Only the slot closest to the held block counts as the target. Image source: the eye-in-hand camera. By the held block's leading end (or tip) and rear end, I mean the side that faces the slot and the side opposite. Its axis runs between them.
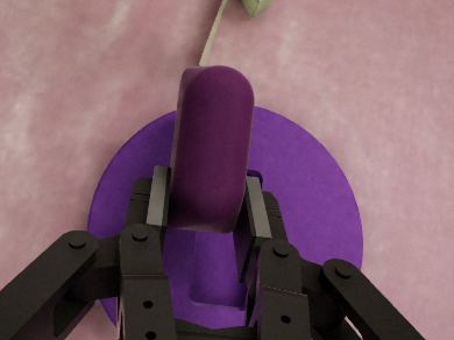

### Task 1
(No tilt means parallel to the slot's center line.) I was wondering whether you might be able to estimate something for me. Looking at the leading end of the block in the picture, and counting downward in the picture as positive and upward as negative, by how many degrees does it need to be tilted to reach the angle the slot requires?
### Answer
+5°
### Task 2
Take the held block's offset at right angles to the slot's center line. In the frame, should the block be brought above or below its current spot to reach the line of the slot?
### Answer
Below
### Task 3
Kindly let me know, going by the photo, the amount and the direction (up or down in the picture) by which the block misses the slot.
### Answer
Up, 34.3 mm
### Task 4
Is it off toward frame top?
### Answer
Yes
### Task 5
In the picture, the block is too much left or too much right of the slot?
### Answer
Too much left
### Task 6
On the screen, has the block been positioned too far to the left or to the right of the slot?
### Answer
It has been positioned too far to the left.
